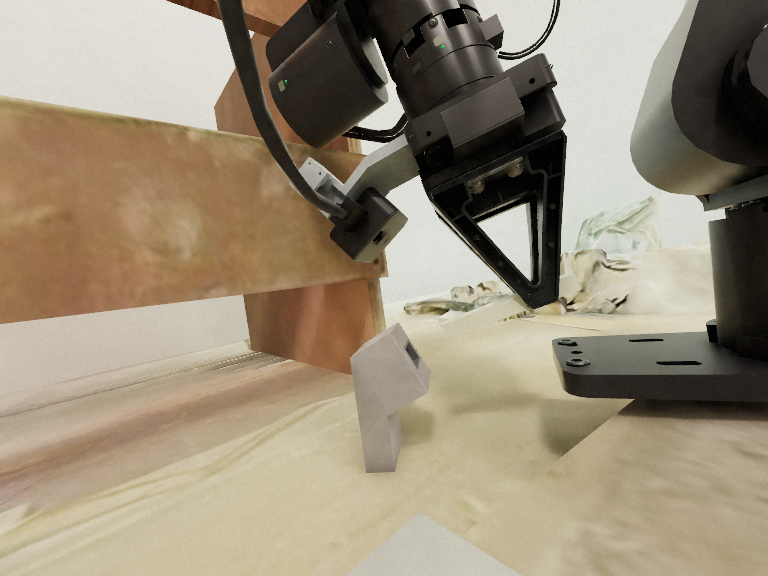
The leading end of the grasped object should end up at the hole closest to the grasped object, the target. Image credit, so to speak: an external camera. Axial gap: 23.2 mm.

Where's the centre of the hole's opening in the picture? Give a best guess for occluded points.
[412, 353]
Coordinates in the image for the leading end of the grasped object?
[444, 330]
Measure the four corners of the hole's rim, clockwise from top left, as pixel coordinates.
[408, 341], [419, 357], [416, 366], [405, 349]
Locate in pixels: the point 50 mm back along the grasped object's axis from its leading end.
[527, 298]
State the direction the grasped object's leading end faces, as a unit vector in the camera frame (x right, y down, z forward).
[-0.89, 0.39, 0.25]
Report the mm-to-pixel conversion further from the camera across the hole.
0.4
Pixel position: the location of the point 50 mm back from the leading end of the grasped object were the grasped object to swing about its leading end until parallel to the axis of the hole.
[519, 284]
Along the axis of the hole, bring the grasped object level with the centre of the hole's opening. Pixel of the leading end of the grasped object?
[412, 350]
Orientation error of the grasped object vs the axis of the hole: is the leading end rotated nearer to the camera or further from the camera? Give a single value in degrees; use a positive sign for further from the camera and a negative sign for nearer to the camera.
+2
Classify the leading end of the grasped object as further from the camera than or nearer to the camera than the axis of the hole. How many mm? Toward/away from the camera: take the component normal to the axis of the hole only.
Can't tell exactly from this view: probably between 1.0 mm nearer and 11.0 mm further. I'd look again from closer, or from another side.
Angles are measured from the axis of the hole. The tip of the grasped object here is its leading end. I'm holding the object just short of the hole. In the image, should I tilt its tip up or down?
Down
